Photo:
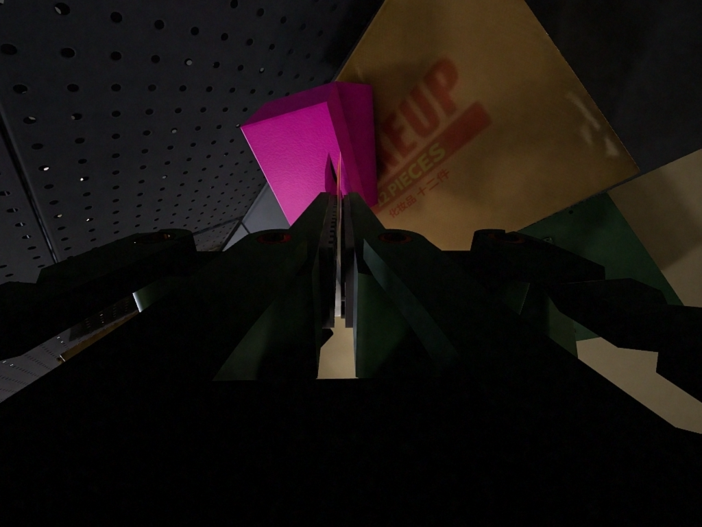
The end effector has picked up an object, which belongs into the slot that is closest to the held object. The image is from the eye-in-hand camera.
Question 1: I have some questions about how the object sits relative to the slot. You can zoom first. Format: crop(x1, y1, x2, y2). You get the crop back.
crop(300, 100, 480, 280)
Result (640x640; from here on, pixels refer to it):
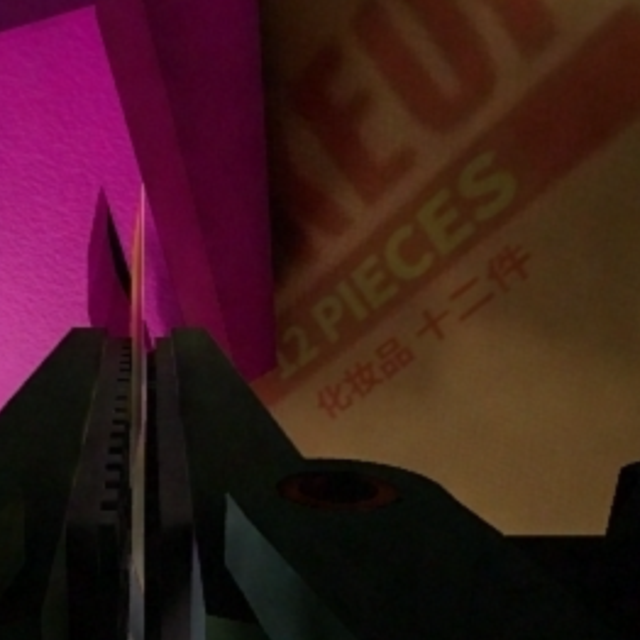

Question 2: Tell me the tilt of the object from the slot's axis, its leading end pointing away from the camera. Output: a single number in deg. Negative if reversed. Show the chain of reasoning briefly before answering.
If it were straight, the object would be seen about 30° from end-on
It's seen about 35° from end-on
Its rear end leans 35 - 30 = 5° further from the camera, so its leading end points nearer to the camera
So: -5

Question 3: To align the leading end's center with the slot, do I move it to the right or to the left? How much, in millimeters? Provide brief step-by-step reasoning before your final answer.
Leading end at (166, 339), slot at (125, 352)
Gap along the axis ≈ 4.9 mm
Pushed straight in, it lands at (168, 323)
Its miss has a component of 38.8 px to the right
Scale that way ≈ 6.12 px/mm
Offset = 38.8 / 6.12 = 6.3 mm
So: Left, 6.3 mm

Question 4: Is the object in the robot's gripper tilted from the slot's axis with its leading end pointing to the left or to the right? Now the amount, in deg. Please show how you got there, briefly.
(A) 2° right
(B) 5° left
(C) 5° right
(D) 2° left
Leading end at (166, 339)
10 mm back along its center line: (167, 378)
If it were straight, that would be at (163, 373)
The difference has a component of 5.2 px to the right
At about 6.64 px/mm, that's 5.2 / 6.64 = 0.8 mm
Its rear end leans asin(0.8 / 10) = 5° that way, so its leading end points to the left
So: B

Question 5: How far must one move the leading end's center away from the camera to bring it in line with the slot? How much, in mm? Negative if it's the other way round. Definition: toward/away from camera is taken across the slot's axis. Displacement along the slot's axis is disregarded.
+6.4
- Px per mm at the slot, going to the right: 6.1
